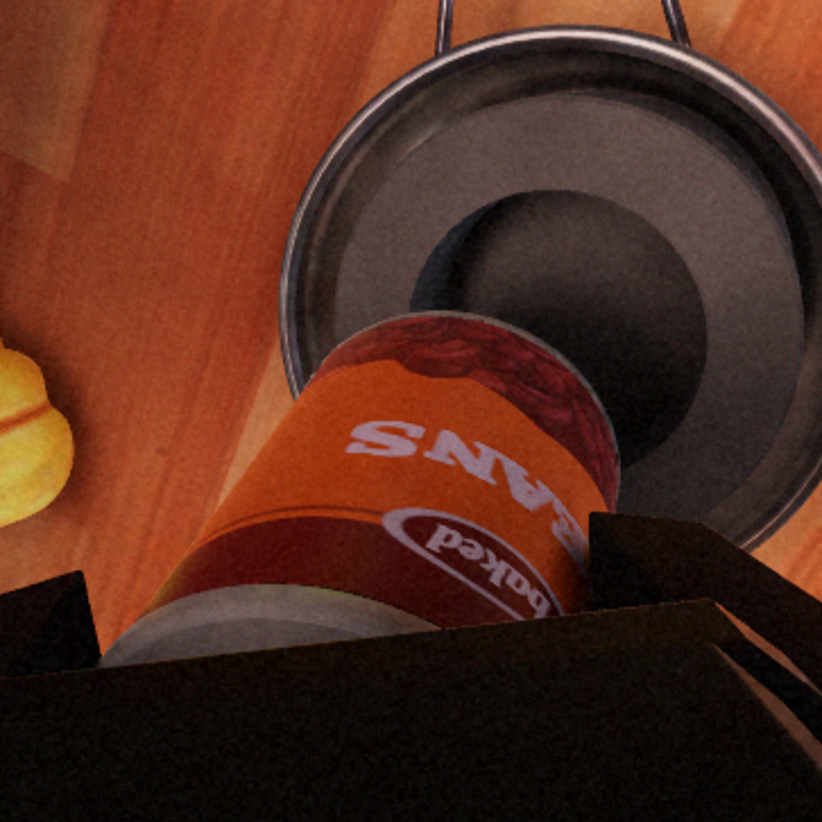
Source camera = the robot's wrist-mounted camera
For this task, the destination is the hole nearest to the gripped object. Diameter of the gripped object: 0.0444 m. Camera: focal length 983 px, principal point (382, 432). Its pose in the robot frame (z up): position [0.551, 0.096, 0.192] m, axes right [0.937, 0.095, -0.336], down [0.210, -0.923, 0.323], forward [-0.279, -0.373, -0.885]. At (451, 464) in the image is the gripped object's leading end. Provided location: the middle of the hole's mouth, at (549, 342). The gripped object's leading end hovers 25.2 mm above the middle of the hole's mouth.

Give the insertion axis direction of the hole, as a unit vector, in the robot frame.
[0.00, 0.00, -1.00]
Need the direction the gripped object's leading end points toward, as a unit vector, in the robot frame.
[-0.11, 0.12, -0.99]
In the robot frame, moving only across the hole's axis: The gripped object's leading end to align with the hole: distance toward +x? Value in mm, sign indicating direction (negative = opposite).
+6.8
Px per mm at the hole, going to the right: 6.6
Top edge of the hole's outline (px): (558, 188)
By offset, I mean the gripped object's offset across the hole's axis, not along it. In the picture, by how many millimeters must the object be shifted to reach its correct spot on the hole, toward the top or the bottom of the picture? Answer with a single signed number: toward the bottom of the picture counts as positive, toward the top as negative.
-11.4 mm
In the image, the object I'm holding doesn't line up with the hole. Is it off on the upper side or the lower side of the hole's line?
lower
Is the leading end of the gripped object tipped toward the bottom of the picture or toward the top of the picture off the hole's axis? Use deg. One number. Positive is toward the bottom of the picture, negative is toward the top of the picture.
-7
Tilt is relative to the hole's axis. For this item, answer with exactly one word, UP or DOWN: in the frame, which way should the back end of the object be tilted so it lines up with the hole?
UP
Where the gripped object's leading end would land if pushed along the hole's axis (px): (494, 408)
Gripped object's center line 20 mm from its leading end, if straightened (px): (404, 524)
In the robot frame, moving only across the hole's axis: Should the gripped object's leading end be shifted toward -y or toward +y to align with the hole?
+y
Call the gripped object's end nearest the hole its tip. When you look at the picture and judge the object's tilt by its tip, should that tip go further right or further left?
The tip should go further right.
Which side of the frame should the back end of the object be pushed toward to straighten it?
Left
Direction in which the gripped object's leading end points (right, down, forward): [0.24, -0.45, 0.86]
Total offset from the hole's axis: 13.9 mm
